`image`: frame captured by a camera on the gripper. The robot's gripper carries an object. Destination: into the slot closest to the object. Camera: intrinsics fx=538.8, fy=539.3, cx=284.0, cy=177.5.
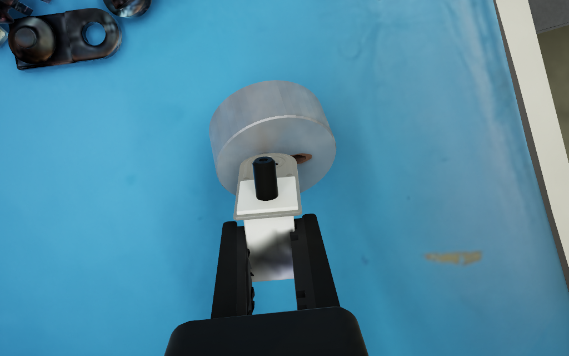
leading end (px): x=268, y=154
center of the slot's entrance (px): x=277, y=162
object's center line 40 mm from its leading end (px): x=267, y=215
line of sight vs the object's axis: 22 degrees
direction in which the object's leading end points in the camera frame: [-0.02, -0.41, 0.91]
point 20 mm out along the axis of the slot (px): x=291, y=211
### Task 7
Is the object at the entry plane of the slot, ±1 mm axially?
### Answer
yes
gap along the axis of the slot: 0.6 mm
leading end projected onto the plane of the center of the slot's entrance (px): x=268, y=153
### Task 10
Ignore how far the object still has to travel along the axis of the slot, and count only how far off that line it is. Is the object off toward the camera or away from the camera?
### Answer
toward the camera
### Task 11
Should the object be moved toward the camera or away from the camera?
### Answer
away from the camera
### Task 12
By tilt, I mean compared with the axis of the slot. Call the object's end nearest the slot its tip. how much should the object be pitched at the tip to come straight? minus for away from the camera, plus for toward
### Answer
+27°
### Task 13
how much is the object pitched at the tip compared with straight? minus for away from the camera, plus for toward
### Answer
-27°
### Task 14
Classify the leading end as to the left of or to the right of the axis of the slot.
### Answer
left
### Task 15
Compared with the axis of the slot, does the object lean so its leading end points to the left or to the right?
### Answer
right
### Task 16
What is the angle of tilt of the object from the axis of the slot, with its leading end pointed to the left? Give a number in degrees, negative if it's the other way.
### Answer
-6
